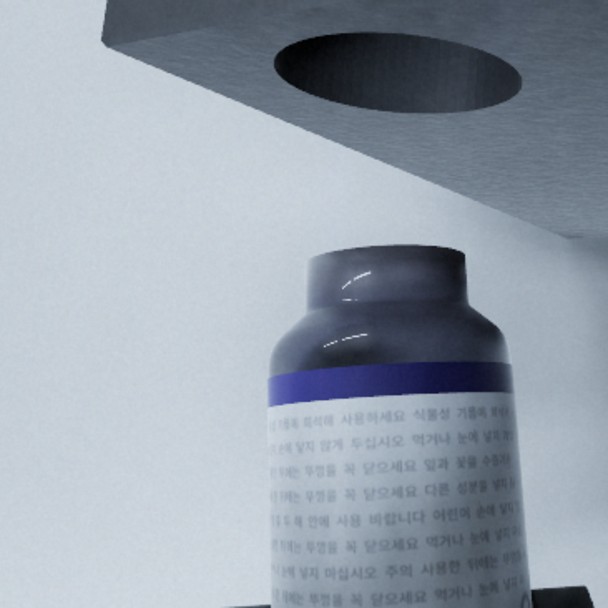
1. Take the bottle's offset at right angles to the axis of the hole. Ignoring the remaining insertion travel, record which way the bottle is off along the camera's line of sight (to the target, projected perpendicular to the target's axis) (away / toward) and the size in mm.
Away, 4 mm
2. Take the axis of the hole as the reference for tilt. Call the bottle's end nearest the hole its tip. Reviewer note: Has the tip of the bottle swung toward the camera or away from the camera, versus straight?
The tip has swung 3° away from the camera.
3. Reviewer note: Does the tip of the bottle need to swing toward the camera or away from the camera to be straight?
The tip needs to swing 3° toward the camera.
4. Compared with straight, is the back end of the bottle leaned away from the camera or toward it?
Toward the camera
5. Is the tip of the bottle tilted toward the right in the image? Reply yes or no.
no
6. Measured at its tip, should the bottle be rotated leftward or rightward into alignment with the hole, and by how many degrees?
Rightward, 7°
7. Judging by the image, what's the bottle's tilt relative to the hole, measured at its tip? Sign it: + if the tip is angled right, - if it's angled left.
-7°
